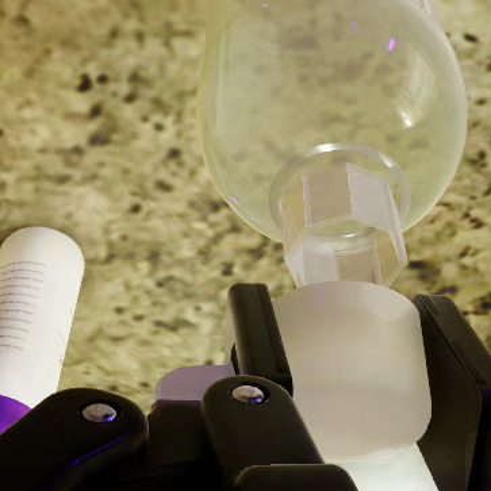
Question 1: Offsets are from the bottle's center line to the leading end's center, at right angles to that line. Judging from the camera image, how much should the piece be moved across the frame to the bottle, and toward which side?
2.7 mm toward the right

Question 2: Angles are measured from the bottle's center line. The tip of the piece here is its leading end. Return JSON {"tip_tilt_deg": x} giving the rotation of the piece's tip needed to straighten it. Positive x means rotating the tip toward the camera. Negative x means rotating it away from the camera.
{"tip_tilt_deg": -11.4}

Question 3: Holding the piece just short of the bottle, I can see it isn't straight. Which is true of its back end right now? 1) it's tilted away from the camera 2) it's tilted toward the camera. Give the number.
1
